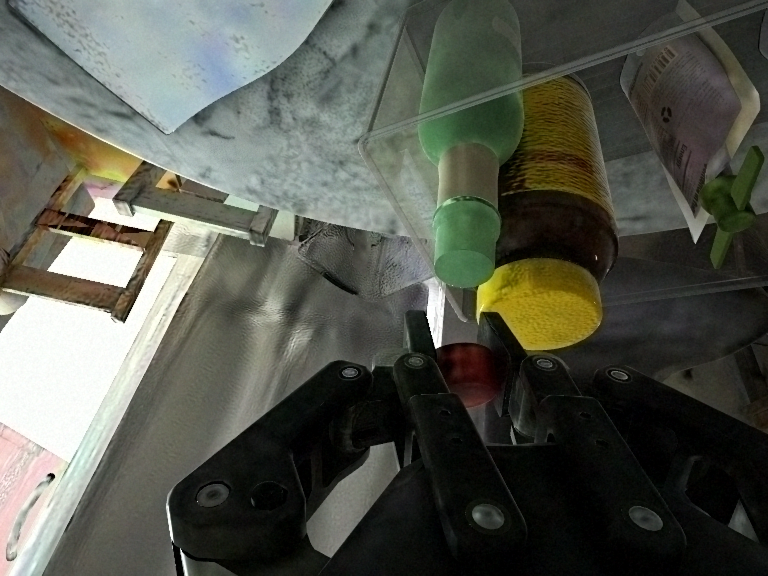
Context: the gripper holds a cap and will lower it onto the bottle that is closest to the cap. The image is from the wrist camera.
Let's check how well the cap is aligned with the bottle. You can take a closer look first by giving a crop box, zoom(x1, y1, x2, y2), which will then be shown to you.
zoom(340, 190, 580, 430)
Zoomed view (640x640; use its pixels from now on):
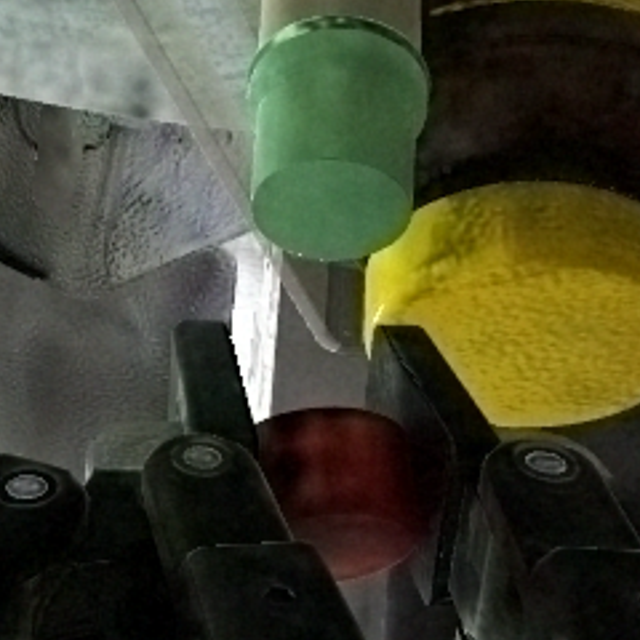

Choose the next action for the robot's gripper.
Swing the cap's back end 10° to the left, pivoting on its leading end. Move the cap 1 mm to the right and 12 mm toward the viewer. Then guide it straight on.

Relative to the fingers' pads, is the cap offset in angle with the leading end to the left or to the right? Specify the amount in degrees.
1° left
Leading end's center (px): (312, 451)
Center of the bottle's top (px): (330, 212)
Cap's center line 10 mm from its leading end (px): (323, 524)
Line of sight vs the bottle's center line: 50°
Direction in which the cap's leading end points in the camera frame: [-0.03, -0.80, 0.60]
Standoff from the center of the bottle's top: 30 mm
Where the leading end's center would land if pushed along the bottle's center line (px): (323, 265)
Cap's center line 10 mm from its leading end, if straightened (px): (308, 524)
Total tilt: 10°
